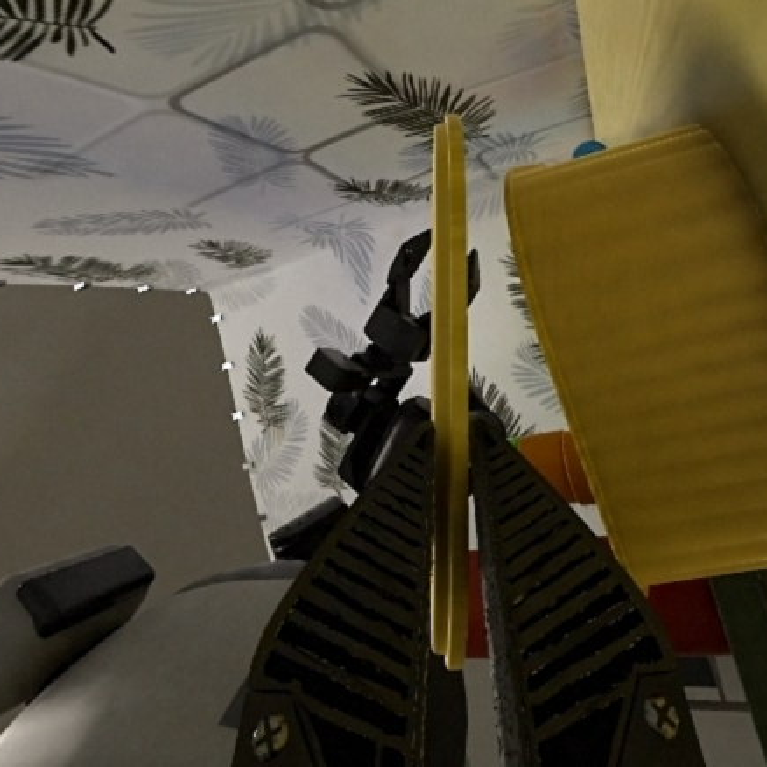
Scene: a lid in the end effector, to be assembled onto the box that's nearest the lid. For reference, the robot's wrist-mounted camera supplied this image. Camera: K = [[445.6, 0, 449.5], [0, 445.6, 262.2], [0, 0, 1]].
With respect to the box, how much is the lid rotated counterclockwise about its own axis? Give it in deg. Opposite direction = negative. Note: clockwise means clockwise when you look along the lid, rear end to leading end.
+18.9
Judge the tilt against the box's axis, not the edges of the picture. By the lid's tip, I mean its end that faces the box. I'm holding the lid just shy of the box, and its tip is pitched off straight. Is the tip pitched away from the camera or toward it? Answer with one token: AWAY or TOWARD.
AWAY
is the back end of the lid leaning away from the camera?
no
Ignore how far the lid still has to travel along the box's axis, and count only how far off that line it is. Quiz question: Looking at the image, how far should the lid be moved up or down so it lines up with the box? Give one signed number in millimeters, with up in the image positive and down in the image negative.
+3.7 mm
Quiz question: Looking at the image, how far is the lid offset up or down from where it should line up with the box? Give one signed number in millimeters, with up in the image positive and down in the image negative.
-3.7 mm
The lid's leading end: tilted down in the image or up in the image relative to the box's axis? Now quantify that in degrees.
down, 14.0°
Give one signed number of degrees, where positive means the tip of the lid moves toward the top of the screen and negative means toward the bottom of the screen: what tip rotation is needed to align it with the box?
14.0
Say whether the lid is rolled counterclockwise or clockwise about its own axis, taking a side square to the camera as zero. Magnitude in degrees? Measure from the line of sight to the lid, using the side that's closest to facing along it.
clockwise, 2.4°
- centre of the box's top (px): [577, 310]
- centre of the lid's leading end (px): [446, 351]
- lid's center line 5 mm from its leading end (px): [437, 351]
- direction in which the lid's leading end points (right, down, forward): [1.00, 0.01, 0.04]
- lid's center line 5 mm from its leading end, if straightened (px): [438, 353]
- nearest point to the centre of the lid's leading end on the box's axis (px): [466, 338]
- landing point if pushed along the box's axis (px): [572, 319]
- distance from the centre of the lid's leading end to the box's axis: 34.1 mm
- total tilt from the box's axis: 28.2°
